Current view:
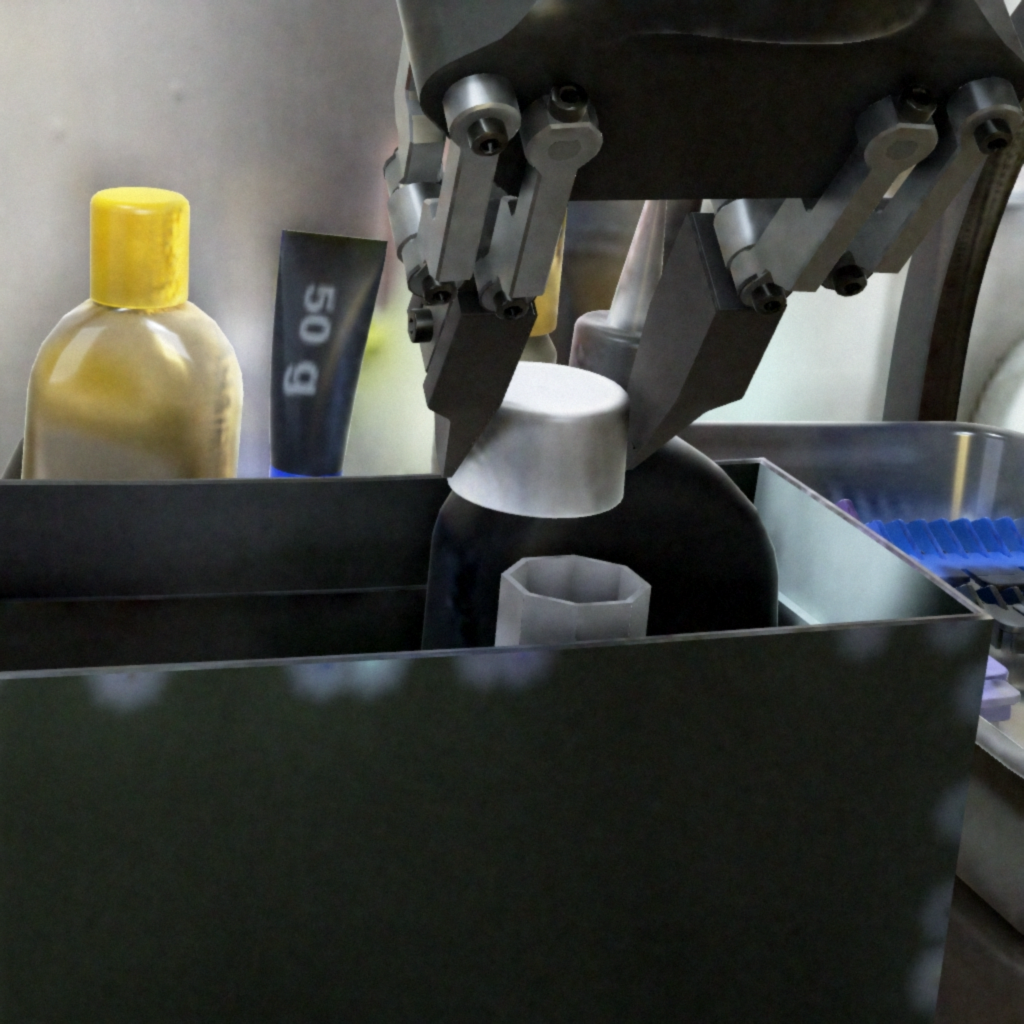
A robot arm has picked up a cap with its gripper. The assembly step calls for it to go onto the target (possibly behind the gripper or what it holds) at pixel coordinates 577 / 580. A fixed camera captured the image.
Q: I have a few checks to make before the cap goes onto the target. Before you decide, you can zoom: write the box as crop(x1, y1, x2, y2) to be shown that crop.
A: crop(310, 380, 680, 750)
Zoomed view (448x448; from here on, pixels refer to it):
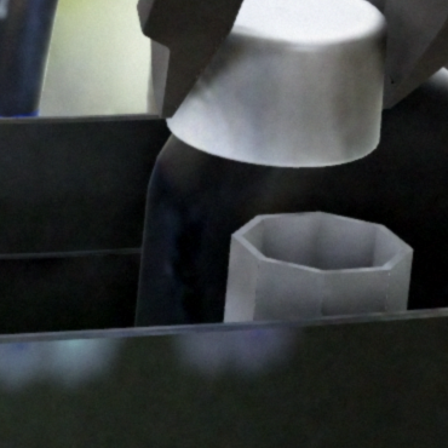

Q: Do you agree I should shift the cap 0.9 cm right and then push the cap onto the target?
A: Yes. It's already straight, so go ahead.

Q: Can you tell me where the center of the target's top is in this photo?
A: (323, 242)

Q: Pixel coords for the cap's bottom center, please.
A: (273, 130)

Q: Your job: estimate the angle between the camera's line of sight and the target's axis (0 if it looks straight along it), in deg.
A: 70 deg

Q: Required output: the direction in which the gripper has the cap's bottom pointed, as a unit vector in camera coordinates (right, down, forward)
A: [-0.08, 0.93, 0.35]

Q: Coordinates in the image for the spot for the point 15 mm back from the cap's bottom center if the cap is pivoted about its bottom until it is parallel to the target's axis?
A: (282, 34)

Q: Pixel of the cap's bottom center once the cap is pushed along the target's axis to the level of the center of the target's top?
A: (263, 237)
